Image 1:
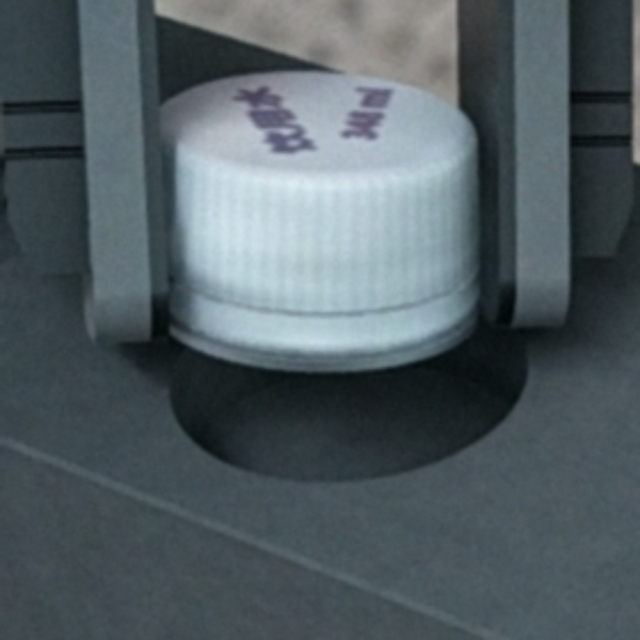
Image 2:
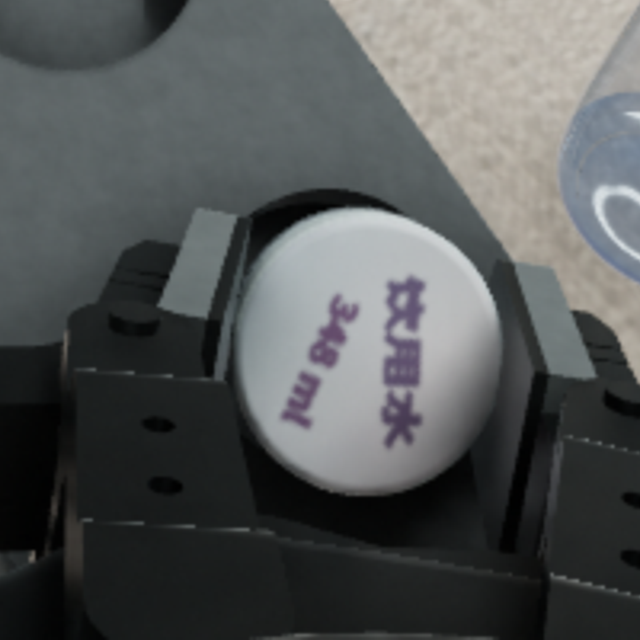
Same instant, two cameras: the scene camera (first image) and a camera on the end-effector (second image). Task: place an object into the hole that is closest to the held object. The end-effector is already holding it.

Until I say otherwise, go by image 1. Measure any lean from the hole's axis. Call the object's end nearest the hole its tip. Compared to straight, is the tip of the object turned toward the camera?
Yes
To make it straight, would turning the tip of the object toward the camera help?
No
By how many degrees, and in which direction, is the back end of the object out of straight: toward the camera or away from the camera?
11°, away from the camera
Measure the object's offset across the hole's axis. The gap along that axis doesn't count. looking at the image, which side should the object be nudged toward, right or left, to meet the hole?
right
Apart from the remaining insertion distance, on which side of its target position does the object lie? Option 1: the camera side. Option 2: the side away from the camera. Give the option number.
2
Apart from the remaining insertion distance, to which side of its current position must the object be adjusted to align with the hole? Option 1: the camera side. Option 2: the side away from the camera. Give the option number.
1
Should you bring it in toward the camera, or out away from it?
In toward the camera
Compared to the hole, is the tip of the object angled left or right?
Left.
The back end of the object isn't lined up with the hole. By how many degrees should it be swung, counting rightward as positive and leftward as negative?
-7°
